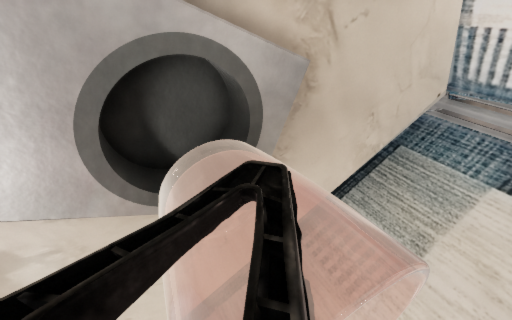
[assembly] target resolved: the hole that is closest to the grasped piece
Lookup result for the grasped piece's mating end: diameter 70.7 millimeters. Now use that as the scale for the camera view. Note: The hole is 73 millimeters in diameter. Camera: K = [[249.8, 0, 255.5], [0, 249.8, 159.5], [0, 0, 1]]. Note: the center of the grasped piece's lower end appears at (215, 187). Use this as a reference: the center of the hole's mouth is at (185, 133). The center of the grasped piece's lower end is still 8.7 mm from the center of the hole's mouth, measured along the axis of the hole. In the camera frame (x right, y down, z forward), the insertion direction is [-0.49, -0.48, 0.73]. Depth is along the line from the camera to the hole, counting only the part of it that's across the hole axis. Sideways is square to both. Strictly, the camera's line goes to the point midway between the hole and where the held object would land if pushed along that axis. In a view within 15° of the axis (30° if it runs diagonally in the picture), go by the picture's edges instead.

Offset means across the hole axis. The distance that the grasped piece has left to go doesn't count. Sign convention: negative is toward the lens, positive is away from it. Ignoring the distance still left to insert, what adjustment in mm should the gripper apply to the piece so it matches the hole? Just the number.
-33.3
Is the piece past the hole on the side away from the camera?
Yes
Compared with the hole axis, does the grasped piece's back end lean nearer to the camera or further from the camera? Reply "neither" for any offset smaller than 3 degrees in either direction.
neither
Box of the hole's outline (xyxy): [99, 54, 249, 194]
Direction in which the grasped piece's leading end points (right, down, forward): [-0.49, -0.51, 0.71]
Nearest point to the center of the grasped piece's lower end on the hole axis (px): (190, 140)
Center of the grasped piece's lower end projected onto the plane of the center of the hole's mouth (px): (210, 178)
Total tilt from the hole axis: 2 degrees
